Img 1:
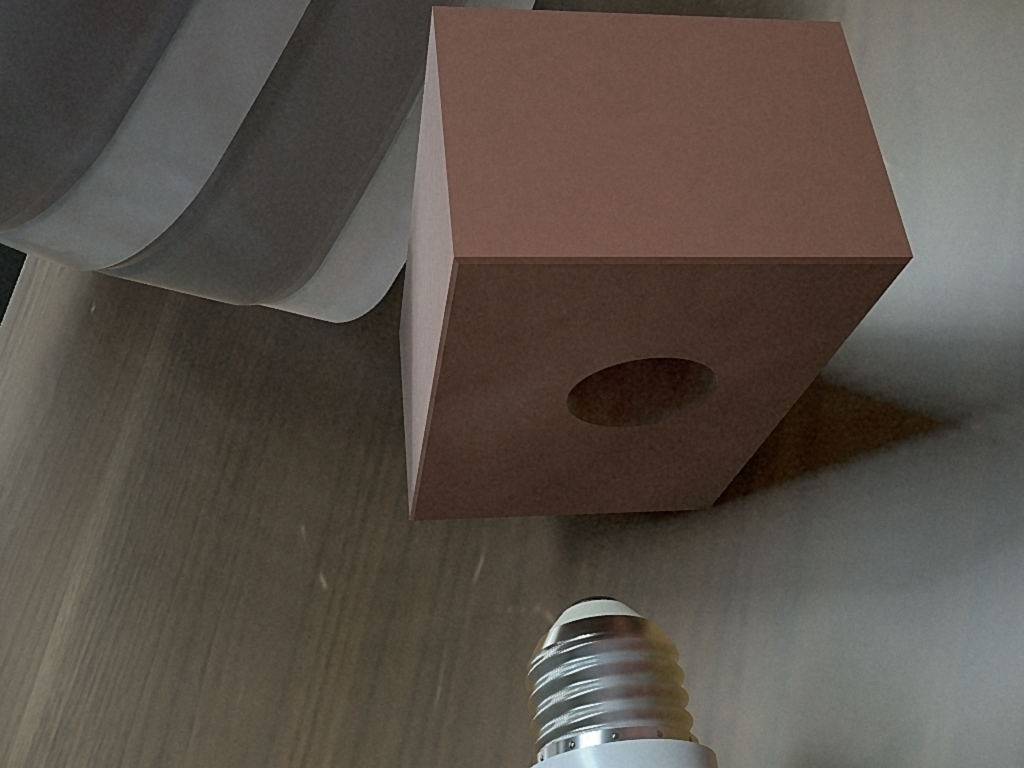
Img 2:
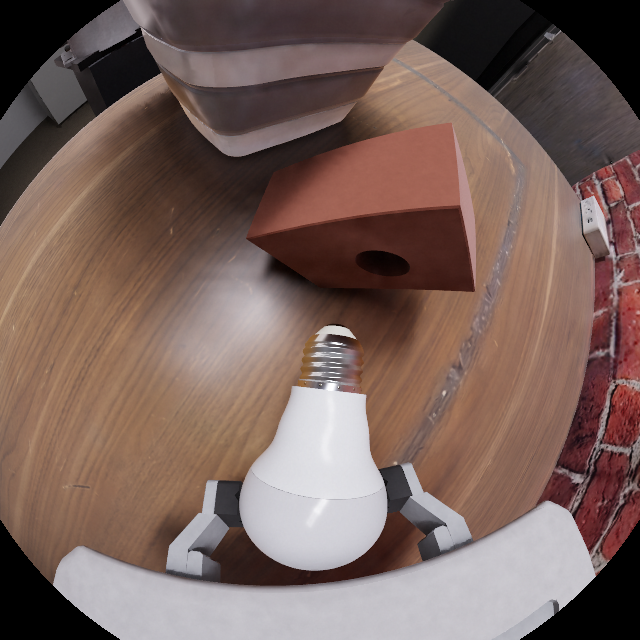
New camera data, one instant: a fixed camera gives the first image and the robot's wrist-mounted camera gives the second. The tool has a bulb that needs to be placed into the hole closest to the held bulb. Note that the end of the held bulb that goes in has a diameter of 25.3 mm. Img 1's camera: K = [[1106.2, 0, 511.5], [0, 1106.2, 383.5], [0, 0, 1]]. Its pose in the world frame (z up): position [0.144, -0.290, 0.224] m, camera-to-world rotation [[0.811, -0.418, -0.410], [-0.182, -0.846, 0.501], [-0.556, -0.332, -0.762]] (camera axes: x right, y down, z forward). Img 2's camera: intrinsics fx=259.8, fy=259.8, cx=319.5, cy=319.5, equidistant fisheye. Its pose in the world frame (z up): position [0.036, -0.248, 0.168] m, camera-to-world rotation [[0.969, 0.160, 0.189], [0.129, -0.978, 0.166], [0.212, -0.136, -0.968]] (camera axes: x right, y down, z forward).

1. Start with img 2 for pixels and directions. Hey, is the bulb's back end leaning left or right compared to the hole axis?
right

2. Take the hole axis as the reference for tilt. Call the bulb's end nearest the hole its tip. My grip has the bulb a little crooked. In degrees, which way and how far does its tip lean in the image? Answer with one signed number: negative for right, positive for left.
6°

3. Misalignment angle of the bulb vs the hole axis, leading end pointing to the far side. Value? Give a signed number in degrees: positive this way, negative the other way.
5

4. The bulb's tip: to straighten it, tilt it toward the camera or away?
Toward, by 5°.

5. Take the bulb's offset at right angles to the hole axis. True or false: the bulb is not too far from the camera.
True

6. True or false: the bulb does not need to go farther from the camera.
False

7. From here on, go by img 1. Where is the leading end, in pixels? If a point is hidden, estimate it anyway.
[593, 603]

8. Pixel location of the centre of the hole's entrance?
[642, 394]

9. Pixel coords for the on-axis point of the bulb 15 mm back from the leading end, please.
[606, 690]

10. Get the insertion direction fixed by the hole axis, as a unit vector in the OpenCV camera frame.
[-0.09, -0.89, 0.45]

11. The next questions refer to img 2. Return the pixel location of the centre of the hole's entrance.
[382, 264]

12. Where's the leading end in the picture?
[337, 324]

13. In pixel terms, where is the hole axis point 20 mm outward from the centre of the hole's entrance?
[375, 304]

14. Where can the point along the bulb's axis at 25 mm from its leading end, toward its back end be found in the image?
[329, 384]

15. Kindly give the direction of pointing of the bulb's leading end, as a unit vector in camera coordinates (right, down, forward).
[0.13, -0.95, 0.28]

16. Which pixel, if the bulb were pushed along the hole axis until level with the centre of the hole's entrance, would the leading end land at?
[352, 254]

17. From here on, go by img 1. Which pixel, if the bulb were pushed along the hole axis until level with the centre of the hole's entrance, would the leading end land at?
[569, 421]
